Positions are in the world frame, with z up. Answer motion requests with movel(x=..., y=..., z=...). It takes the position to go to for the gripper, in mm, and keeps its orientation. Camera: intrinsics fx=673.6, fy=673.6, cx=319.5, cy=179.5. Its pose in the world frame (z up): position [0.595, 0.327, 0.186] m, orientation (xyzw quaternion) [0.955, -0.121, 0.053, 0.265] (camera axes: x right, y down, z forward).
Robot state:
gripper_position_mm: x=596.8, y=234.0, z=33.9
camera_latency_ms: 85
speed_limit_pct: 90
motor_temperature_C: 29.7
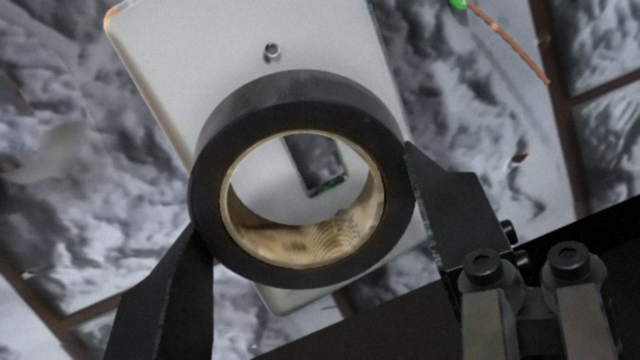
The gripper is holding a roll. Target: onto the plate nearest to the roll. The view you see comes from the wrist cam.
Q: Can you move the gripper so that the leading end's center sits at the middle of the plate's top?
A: movel(x=598.9, y=229.4, z=13.1)
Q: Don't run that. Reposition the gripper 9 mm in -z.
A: movel(x=596.8, y=234.0, z=24.9)
